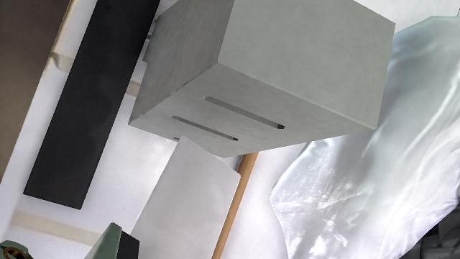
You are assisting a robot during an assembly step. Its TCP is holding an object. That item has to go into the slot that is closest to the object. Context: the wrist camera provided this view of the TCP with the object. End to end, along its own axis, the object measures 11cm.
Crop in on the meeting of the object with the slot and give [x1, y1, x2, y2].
[130, 59, 330, 259]
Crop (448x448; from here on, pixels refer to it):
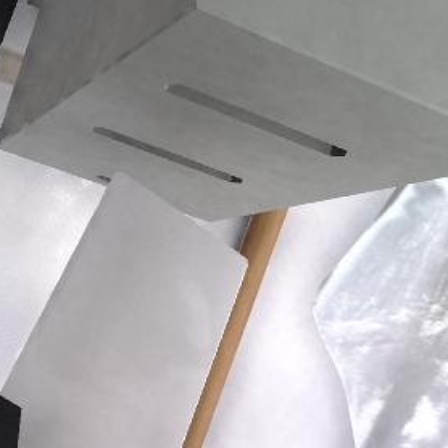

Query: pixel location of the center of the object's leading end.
[183, 219]

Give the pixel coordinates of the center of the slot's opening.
[168, 155]

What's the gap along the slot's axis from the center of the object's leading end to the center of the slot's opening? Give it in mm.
14.1 mm

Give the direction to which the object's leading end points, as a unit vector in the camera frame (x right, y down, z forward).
[0.29, -0.68, 0.67]

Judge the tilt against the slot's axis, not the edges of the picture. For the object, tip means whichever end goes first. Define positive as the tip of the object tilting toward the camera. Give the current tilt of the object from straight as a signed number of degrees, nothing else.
-27

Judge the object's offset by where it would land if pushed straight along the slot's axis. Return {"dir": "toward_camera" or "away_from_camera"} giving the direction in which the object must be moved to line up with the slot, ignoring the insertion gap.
{"dir": "away_from_camera"}

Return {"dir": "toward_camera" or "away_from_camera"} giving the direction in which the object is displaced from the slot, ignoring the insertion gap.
{"dir": "toward_camera"}

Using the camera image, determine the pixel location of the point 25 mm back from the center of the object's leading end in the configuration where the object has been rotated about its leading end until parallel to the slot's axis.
[151, 333]

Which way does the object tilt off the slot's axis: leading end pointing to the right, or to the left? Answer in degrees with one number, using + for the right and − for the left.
7

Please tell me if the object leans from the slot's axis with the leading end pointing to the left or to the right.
right
